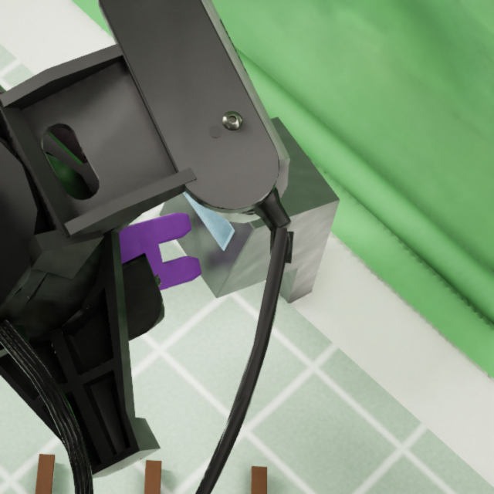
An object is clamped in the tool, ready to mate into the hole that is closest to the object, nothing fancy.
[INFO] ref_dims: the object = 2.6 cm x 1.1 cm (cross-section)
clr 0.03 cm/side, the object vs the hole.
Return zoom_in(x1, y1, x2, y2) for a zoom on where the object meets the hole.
zoom_in(80, 150, 300, 370)
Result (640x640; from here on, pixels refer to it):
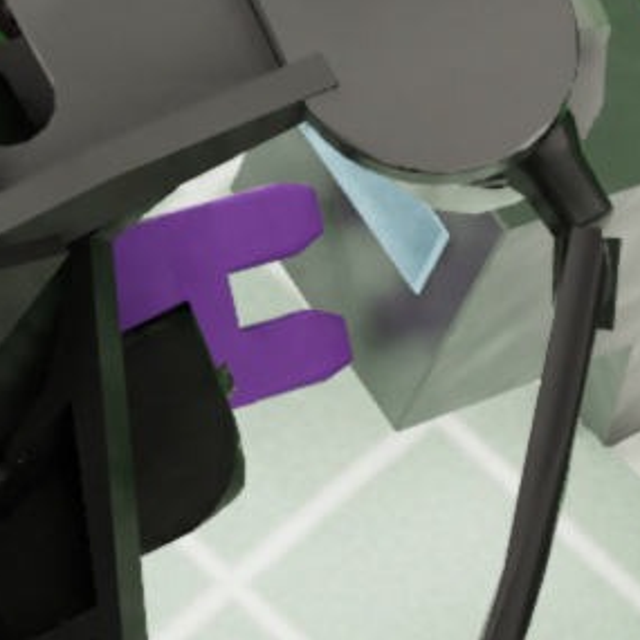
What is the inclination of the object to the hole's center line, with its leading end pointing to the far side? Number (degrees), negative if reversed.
3
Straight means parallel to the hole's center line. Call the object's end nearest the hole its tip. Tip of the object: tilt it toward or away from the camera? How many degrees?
Toward, 3°
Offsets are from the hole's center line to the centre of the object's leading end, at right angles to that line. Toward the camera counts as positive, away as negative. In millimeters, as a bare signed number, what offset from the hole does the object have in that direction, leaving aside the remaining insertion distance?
-13.5
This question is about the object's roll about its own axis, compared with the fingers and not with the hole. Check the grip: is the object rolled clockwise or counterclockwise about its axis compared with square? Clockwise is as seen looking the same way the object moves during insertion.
clockwise
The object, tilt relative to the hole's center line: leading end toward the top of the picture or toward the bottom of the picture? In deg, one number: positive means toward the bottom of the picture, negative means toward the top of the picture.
2
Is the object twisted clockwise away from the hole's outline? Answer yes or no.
Yes
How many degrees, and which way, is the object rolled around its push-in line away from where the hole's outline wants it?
35° clockwise.
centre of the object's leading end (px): (328, 274)
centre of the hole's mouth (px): (372, 178)
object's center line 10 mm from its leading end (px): (267, 291)
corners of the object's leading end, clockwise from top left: (299, 184), (317, 182), (358, 363), (340, 365)
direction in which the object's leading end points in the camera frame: [0.76, -0.23, 0.61]
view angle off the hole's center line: 57°
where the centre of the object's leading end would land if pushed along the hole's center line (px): (341, 269)
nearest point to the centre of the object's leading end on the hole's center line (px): (358, 182)
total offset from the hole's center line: 16.7 mm
